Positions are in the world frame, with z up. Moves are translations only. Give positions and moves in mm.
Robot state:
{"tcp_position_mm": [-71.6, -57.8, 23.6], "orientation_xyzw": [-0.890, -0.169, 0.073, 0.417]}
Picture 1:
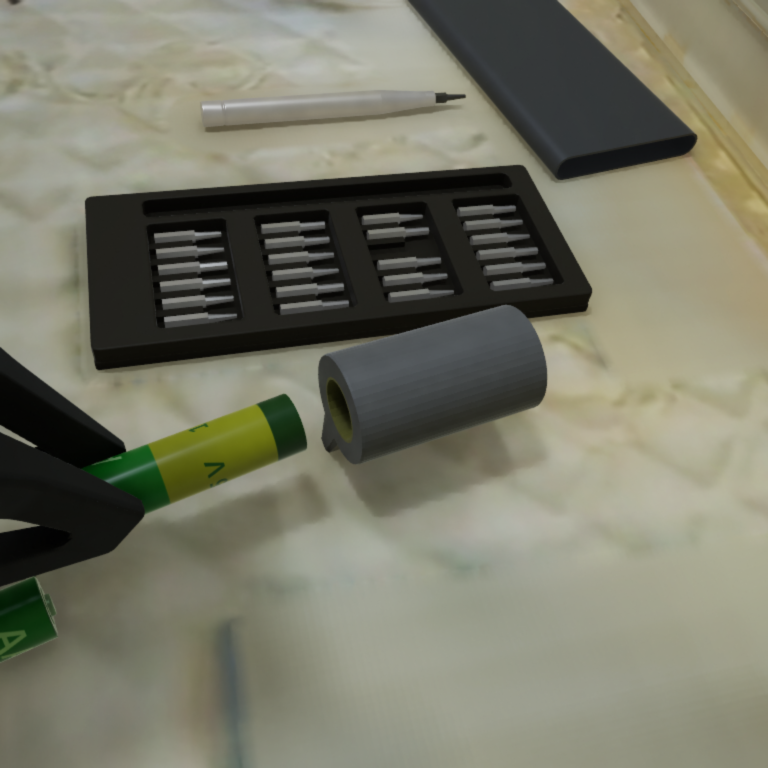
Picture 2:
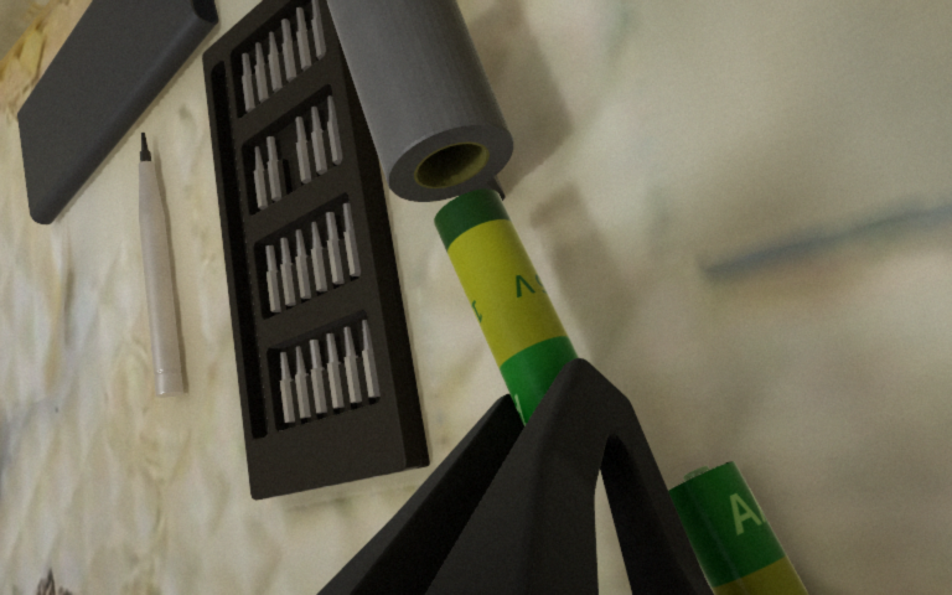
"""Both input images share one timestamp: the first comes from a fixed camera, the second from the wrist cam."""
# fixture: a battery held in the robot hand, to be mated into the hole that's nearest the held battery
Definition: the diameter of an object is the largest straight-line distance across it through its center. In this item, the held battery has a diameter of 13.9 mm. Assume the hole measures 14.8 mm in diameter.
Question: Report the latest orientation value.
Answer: [-0.890, -0.169, 0.073, 0.417]
